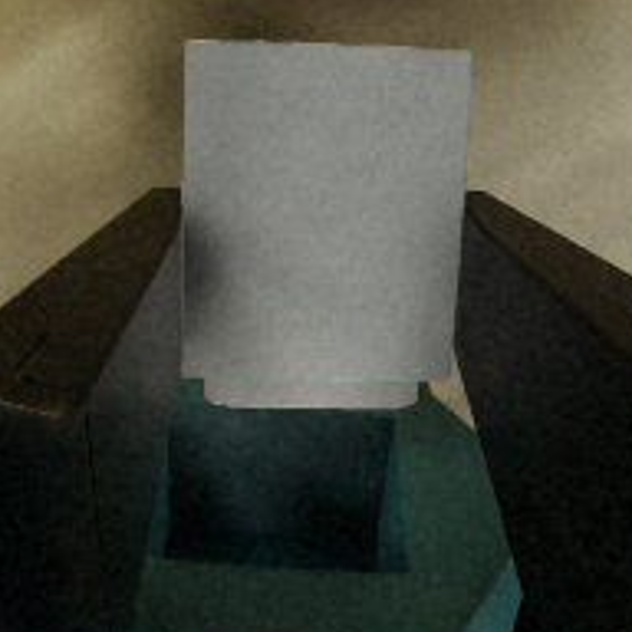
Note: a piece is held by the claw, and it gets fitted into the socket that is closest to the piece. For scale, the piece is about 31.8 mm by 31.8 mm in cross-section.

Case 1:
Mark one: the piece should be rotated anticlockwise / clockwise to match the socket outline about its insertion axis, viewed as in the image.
clockwise
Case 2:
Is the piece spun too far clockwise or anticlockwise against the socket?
anticlockwise
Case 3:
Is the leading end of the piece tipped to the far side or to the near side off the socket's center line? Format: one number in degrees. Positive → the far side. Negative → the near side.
-11
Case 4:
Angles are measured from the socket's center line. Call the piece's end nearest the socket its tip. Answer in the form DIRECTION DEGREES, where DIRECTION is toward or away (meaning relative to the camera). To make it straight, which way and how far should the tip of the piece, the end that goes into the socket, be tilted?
away 11
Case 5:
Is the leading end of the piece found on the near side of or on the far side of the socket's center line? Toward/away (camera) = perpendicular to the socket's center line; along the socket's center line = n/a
far side
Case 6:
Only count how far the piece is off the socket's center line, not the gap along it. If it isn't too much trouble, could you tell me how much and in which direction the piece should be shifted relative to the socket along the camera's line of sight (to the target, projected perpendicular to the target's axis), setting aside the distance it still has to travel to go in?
3.8 mm toward the camera
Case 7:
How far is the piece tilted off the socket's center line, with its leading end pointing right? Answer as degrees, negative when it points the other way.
1
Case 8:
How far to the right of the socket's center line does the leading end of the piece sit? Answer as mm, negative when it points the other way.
3.2
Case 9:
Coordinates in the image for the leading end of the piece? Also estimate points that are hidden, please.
(305,371)
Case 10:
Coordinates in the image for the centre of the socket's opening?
(274,481)
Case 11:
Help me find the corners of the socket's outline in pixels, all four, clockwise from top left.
(167,403), (394,417), (408,574), (125,554)
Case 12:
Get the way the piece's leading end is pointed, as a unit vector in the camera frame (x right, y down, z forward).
[-0.02, 0.98, 0.18]
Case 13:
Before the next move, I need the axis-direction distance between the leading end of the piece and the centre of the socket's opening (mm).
15.9
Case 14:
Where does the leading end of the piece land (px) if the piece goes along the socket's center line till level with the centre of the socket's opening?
(298,466)
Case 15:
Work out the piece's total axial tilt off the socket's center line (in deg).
11
